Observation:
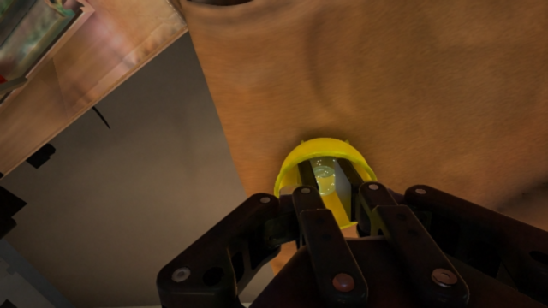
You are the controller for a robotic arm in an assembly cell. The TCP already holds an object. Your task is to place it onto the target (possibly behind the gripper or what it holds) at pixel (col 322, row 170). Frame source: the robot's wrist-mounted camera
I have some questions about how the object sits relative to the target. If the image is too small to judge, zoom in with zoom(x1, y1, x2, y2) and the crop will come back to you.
zoom(260, 120, 360, 220)
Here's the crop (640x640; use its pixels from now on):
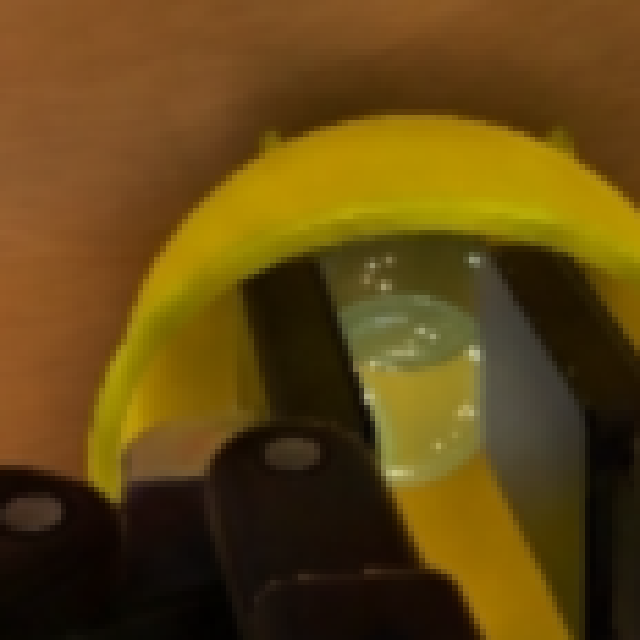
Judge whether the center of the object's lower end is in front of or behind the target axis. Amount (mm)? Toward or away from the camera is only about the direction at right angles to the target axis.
behind, 3 mm
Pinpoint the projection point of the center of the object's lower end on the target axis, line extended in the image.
x=404, y=356
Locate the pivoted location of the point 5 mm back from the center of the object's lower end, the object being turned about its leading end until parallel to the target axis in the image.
x=394, y=411
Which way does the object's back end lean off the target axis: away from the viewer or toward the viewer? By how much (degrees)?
toward, 10°
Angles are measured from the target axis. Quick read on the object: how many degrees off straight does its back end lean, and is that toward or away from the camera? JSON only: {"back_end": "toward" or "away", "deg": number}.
{"back_end": "toward", "deg": 10}
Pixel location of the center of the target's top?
x=401, y=323
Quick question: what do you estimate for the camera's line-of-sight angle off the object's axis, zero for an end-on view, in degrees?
29°
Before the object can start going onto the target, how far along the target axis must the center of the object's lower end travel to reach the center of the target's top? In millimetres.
6 mm
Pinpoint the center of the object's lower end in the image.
x=391, y=380
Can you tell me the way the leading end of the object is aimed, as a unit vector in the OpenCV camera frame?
[-0.03, -0.36, 0.93]
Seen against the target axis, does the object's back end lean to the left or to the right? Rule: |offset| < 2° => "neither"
right
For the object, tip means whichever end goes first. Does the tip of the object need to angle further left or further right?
Further right
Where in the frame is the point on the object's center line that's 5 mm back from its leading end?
x=401, y=403
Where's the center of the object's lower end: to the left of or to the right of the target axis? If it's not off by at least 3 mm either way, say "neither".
neither
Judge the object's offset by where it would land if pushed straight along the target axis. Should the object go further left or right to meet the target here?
right
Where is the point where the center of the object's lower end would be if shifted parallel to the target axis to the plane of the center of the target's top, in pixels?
x=388, y=346
